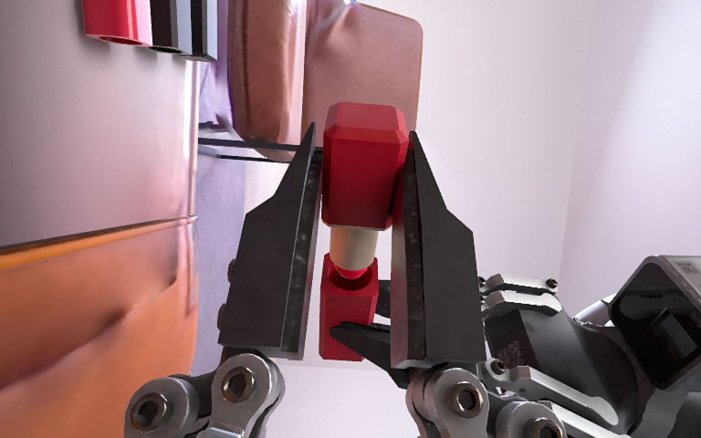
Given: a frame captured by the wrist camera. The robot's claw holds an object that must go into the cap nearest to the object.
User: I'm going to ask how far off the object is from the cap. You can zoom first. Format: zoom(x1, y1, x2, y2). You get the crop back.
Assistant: zoom(230, 150, 410, 330)
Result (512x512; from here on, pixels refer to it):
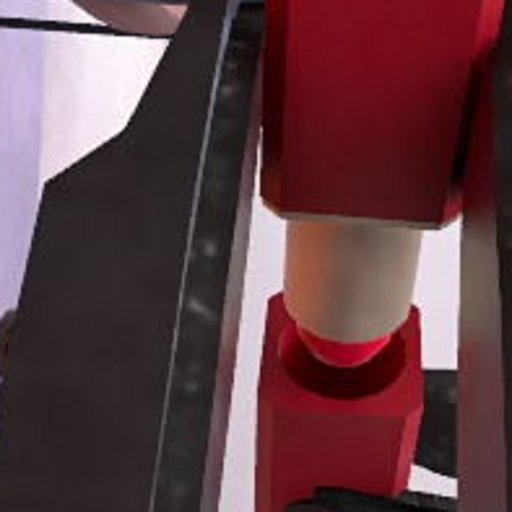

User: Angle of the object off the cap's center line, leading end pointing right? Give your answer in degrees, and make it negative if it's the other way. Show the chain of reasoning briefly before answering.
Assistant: Leading end at (341, 347)
30 mm back along its center line: (362, 160)
If it were straight, that would be at (361, 162)
The difference has a component of 1.0 px right
At about 9.31 px/mm, that's 1.0 / 9.31 = 0.1 mm
Its back end leans asin(0.1 / 30) = 0° that way
Answer: 0

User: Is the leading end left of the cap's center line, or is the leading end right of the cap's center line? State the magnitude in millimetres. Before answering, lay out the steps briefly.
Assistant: Leading end at (341, 347), cap at (342, 349)
Gap along the axis ≈ 2.4 mm
Pushed straight in, it lands at (340, 360)
Its miss has a component of 0.5 px left
Scale that way ≈ 7.78 px/mm
Offset = 0.5 / 7.78 = 0.1 mm
Answer: left, 0.1 mm

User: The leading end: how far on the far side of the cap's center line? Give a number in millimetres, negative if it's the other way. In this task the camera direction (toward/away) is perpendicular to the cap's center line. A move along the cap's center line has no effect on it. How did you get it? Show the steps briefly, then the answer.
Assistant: Leading end at (341, 347), cap at (342, 349)
Gap along the axis ≈ 2.4 mm
Pushed straight in, it lands at (340, 360)
Its miss has a component of 11.1 px closer to the camera
Scale that way ≈ 5.9 px/mm
Offset = 11.1 / 5.9 = 1.9 mm
Answer: -1.9

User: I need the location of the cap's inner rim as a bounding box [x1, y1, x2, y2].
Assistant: [277, 302, 405, 400]

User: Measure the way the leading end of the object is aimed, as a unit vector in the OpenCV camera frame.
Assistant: [-0.07, 0.77, 0.63]

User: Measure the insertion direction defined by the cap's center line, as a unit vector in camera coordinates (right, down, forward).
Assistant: [-0.07, 0.76, 0.64]

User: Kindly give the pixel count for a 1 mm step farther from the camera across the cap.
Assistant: 5.8

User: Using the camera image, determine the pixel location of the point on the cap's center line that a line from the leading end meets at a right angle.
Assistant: (343, 336)

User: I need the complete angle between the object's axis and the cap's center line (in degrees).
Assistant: 1°
